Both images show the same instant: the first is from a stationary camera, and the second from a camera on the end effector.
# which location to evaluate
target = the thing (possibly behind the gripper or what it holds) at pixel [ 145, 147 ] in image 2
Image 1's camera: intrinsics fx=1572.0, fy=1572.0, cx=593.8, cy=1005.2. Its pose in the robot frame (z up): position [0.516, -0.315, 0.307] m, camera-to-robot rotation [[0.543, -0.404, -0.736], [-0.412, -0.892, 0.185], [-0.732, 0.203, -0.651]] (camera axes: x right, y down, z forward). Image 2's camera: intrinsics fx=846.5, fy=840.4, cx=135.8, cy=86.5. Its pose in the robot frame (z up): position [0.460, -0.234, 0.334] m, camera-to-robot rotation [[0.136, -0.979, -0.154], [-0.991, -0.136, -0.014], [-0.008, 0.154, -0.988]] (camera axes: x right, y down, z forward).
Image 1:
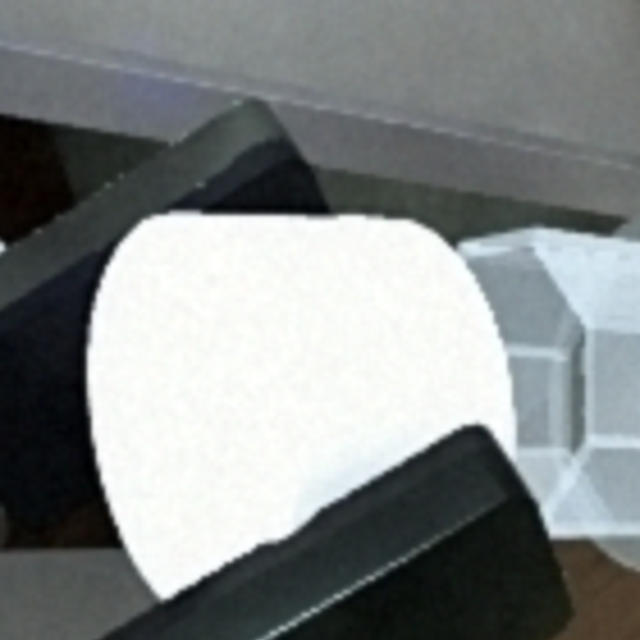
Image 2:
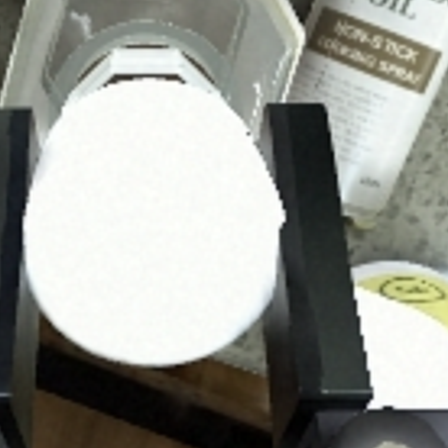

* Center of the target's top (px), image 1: (498, 390)
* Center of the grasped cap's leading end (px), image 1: (401, 425)
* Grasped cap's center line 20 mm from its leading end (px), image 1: (187, 432)
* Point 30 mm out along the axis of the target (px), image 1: (188, 369)
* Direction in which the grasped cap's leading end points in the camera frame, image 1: [0.75, -0.25, 0.61]
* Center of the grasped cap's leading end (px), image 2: (148, 190)
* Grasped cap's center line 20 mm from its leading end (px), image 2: (153, 249)
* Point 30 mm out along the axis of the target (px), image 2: (146, 207)
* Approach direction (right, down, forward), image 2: [0.01, -0.15, 0.99]
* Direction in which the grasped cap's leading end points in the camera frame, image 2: [-0.01, -0.22, 0.98]
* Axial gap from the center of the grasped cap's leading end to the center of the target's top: 8.7 mm
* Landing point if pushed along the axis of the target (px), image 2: (148, 174)
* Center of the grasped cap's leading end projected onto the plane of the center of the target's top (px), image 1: (480, 429)
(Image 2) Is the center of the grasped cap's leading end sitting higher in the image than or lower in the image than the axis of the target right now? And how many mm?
Lower, 4.0 mm
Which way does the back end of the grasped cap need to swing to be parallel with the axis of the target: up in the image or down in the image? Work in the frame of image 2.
Up
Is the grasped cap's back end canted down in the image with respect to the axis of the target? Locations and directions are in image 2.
Yes
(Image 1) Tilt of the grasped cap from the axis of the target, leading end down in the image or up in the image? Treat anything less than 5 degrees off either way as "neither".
neither
